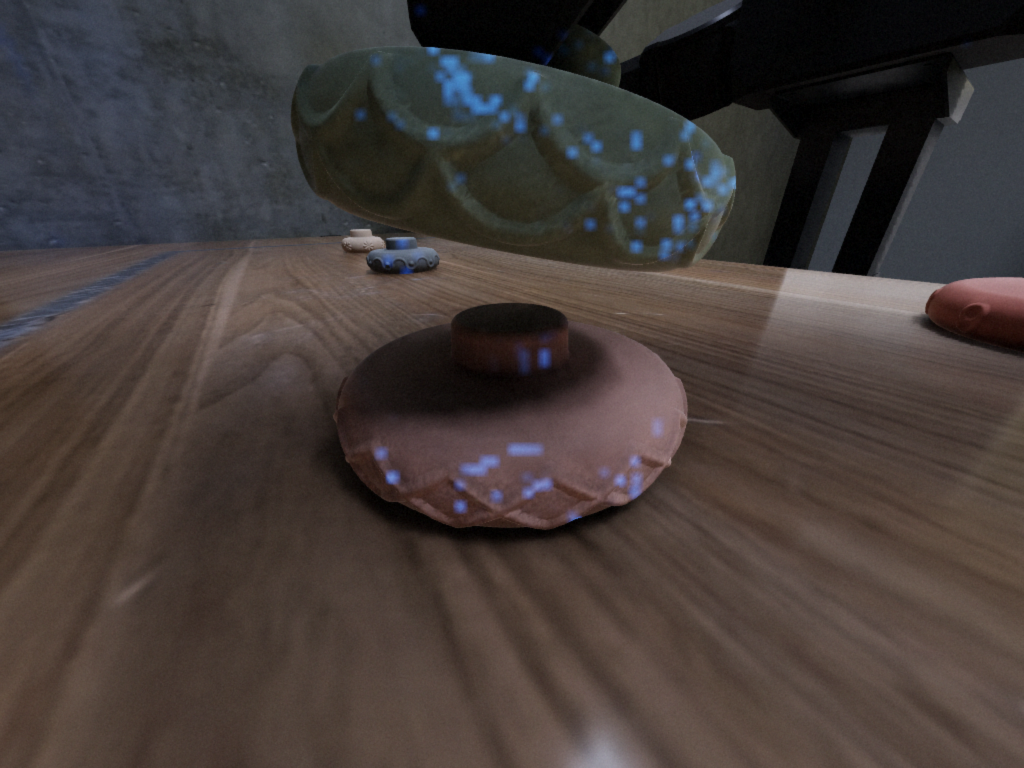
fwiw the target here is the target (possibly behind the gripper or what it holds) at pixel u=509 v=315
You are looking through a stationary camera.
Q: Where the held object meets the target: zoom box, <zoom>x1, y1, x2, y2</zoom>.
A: <zoom>290, 0, 860, 570</zoom>
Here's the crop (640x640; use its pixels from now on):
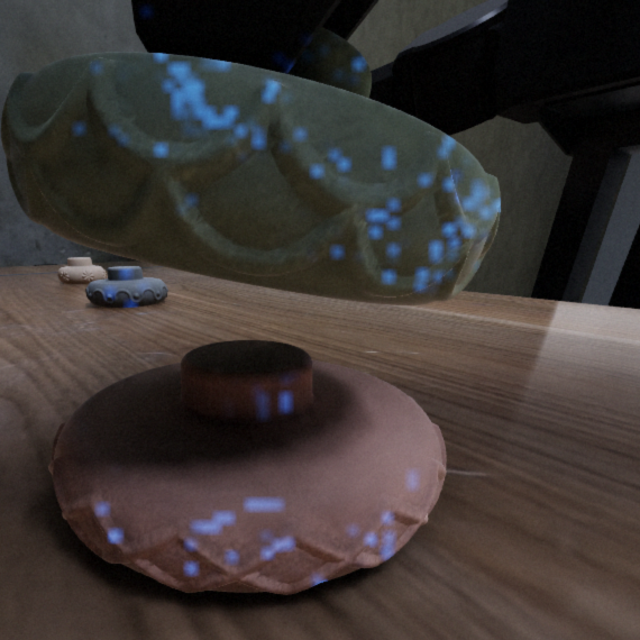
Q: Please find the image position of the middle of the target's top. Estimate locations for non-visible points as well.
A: (246, 353)
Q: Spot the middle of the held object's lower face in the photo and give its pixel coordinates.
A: (247, 265)
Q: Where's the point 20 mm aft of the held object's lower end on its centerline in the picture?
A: (271, 116)
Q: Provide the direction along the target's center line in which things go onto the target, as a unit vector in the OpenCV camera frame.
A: [0.01, 0.89, 0.45]
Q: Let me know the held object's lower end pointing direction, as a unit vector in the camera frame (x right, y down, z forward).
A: [-0.17, 0.88, 0.45]
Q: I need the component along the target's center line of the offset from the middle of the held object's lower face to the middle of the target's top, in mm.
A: 16 mm
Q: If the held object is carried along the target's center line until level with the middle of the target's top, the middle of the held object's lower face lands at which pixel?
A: (248, 359)
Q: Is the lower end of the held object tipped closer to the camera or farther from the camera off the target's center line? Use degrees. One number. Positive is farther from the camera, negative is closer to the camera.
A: 0
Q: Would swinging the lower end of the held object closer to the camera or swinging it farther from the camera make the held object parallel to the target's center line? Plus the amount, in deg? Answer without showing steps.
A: 0°
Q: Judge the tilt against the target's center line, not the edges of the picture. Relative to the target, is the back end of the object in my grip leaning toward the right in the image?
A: Yes
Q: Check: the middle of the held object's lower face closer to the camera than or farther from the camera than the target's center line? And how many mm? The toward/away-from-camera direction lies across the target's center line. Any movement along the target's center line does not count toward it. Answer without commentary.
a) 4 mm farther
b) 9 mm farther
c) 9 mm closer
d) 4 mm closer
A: d
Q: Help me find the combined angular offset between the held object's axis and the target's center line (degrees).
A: 11°
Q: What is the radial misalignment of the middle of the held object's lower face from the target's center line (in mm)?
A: 4 mm
